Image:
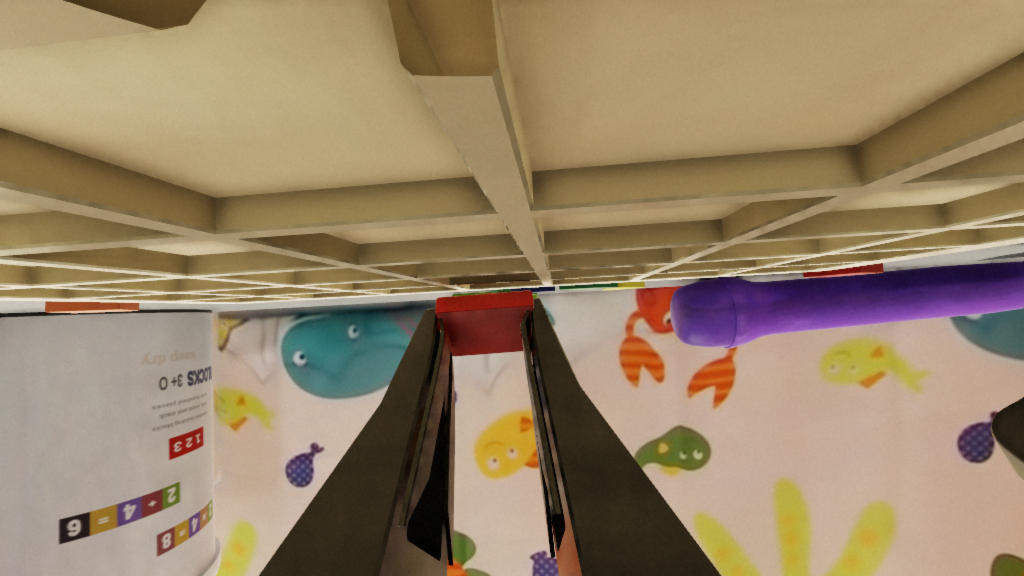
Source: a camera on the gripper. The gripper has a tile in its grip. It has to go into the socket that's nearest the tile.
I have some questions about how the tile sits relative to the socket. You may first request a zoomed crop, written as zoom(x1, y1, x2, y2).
zoom(390, 190, 590, 390)
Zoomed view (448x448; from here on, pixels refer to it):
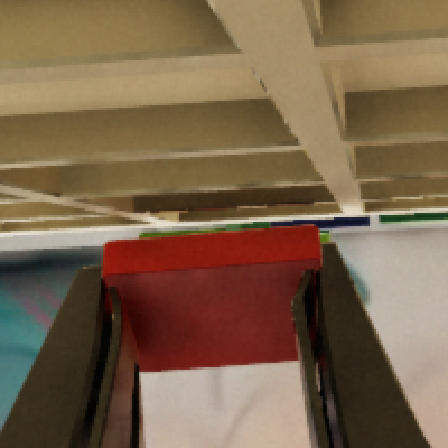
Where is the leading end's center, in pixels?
(221, 287)
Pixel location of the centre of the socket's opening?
(216, 200)
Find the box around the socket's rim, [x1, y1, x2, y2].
[70, 184, 335, 212]
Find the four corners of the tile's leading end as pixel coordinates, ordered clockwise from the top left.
(101, 239), (319, 221), (323, 327), (139, 342)
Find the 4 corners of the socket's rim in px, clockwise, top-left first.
(70, 199), (324, 184), (335, 201), (132, 212)
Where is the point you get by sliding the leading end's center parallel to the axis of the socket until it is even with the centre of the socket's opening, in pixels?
(217, 206)
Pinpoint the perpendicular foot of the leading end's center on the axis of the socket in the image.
(220, 288)
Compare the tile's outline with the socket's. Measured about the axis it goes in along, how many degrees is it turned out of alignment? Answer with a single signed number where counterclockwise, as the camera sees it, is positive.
-4 degrees
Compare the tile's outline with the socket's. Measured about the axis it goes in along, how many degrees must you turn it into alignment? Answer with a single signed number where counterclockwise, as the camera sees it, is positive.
+4 degrees
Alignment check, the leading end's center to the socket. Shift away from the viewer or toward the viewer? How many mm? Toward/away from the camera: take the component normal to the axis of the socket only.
Unclear from this view: probably between 22 mm toward and 7 mm toward. I'd look again from closer, or from another side.
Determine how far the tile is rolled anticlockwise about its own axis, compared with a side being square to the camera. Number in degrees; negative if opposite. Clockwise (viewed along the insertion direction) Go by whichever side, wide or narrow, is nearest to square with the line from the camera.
+5
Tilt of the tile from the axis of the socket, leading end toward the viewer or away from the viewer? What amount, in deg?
32 degrees away
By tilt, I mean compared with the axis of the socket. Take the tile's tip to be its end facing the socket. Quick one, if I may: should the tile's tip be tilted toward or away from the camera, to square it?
Toward
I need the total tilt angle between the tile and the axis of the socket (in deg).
32
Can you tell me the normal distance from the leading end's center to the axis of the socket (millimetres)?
10
